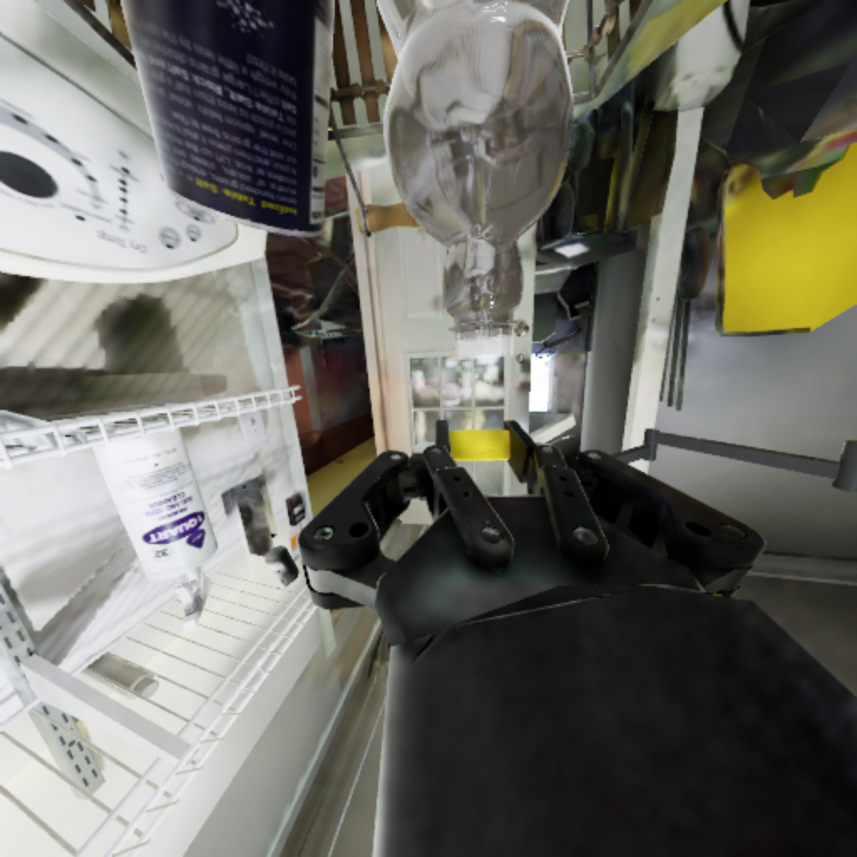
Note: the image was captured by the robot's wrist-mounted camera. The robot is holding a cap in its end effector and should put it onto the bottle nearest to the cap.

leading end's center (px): (478, 431)
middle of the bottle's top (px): (483, 358)
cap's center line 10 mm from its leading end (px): (479, 448)
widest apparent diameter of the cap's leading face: 60 px
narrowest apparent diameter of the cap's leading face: 3 px
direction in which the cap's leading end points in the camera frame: [-0.02, -1.00, 0.07]
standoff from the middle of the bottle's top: 41.2 mm
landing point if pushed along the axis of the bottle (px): (477, 358)
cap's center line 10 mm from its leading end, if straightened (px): (478, 447)
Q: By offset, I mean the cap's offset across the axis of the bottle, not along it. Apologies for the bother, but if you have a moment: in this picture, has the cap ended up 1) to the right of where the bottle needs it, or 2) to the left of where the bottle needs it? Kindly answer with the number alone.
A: 2
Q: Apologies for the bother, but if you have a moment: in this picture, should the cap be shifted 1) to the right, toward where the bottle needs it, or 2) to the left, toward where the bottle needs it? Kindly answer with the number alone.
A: 1
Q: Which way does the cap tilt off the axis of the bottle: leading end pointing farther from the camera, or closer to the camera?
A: farther
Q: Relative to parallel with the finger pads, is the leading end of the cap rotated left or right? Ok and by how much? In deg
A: 0.9° left
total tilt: 18.0°
